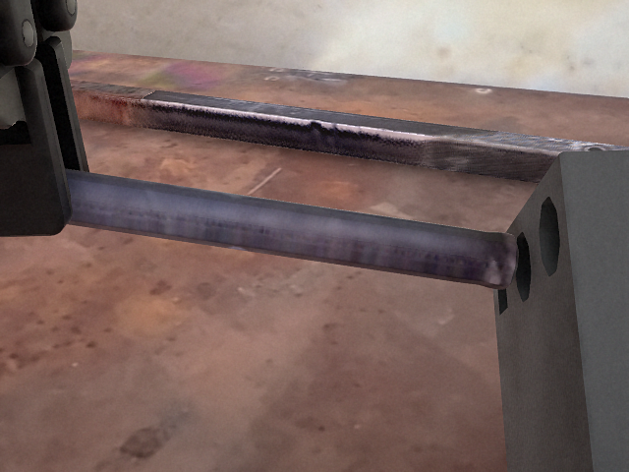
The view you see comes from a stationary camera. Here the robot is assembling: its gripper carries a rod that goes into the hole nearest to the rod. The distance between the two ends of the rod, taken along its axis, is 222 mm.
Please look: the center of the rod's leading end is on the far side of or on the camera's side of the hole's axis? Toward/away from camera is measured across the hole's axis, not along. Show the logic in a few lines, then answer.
Leading end at (513, 263), hole at (522, 267)
Gap along the axis ≈ 3.2 mm
Pushed straight in, it lands at (528, 262)
Its miss has a component of 5.5 px towards the camera
Scale that way ≈ 1.0 px/mm
Offset = 5.5 / 1.0 = 5.5 mm
So: camera's side
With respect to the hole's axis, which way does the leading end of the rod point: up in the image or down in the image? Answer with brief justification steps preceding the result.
Leading end at (513, 263)
50 mm back along its center line: (295, 230)
If it were straight, that would be at (293, 268)
The difference has a component of 37.5 px up in the image
At about 4.41 px/mm, that's 37.5 / 4.41 = 8.5 mm
Its back end leans asin(8.5 / 50) = 10° that way, so its leading end points down in the image
So: down
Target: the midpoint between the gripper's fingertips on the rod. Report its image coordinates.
(33, 213)
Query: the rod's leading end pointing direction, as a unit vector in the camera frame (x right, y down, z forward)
[0.99, 0.15, 0.00]
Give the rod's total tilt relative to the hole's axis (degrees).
10
